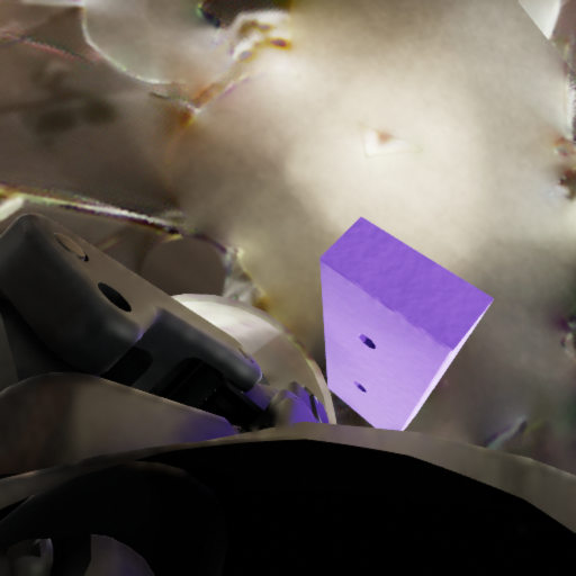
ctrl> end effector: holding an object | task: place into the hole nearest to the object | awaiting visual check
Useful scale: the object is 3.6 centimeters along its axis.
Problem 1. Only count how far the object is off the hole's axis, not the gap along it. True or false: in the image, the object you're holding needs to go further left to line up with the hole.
False

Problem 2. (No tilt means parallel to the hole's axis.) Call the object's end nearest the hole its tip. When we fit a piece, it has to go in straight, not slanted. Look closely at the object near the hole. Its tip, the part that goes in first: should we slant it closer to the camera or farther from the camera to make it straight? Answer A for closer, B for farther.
B

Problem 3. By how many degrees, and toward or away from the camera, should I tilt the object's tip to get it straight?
8 degrees, away from the camera.

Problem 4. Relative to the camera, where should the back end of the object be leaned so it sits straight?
Toward the camera
